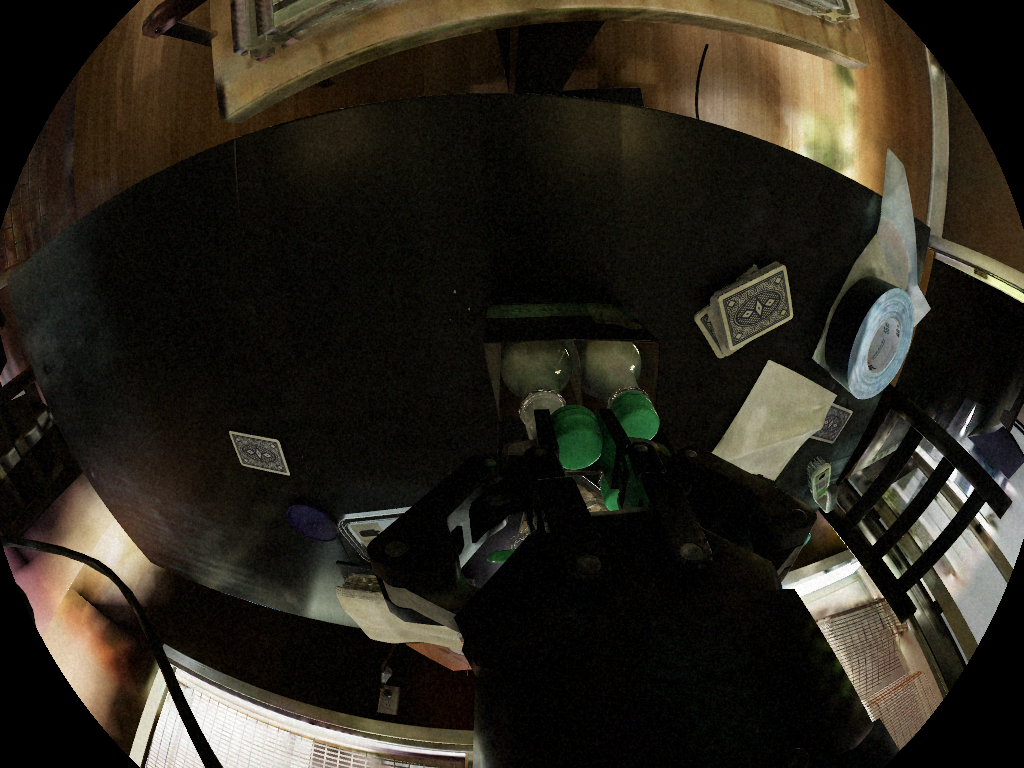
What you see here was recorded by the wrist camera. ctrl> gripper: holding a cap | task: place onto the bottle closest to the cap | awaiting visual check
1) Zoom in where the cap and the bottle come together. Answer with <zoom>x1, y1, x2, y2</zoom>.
<zoom>470, 330, 630, 490</zoom>
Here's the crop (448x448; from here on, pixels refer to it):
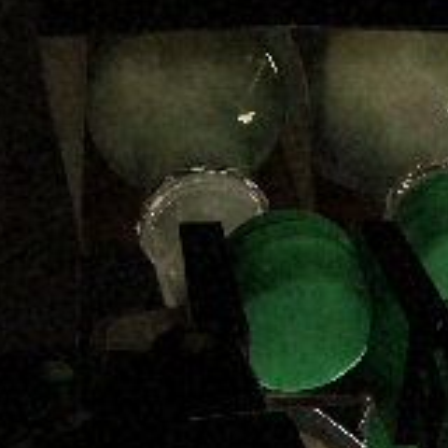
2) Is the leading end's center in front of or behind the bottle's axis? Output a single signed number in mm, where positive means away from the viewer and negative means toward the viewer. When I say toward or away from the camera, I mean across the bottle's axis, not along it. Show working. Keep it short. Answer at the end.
Leading end at (282, 268), bottle at (212, 277)
Gap along the axis ≈ 10.2 mm
Pushed straight on, it lands at (274, 235)
Its miss has a component of 29.2 px toward the viewer
Scale that way ≈ 4.39 px/mm
Offset = 29.2 / 4.39 = 6.7 mm
So: -6.7
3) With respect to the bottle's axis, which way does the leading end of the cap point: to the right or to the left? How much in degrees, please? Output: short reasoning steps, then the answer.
Leading end at (282, 268)
10 mm back along its center line: (291, 304)
If it were straight, that would be at (291, 305)
The difference has a component of 0.1 px to the right
At about 6.06 px/mm, that's 0.1 / 6.06 = 0.0 mm
Its rear end leans asin(0.0 / 10) = 0° that way
So: 0°
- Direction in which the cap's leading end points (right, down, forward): [-0.02, -0.50, 0.87]
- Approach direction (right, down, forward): [-0.01, -0.50, 0.86]
